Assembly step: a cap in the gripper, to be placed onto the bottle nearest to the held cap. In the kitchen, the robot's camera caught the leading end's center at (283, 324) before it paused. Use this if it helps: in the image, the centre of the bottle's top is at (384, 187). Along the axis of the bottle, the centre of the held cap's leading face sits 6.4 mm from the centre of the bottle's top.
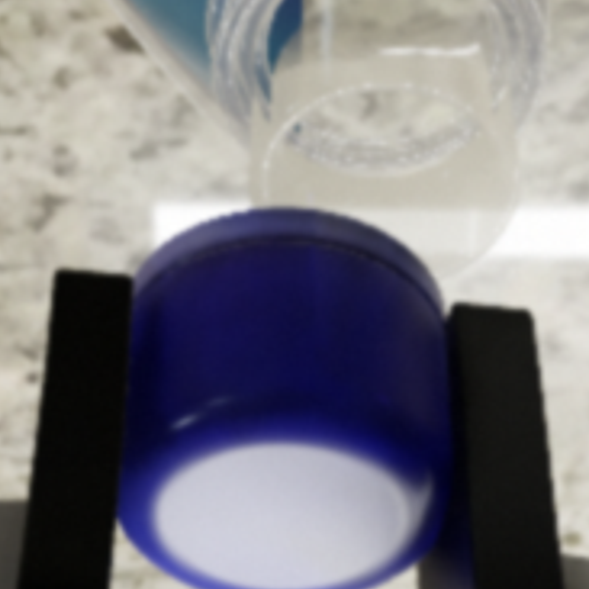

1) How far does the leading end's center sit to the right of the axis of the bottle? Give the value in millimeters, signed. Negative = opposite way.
-9.5
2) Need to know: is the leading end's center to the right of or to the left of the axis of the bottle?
Left
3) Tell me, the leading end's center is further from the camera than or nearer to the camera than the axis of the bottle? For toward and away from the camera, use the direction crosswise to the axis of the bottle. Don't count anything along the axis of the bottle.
Further
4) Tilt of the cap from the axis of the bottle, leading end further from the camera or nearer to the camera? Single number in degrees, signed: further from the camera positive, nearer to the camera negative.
-5
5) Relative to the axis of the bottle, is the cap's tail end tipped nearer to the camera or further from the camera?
Further
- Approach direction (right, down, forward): [0.04, -0.65, 0.76]
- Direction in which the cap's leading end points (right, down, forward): [0.03, -0.71, 0.70]
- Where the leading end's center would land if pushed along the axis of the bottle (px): (284, 281)
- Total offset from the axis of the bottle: 14.8 mm
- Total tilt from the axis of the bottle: 5°
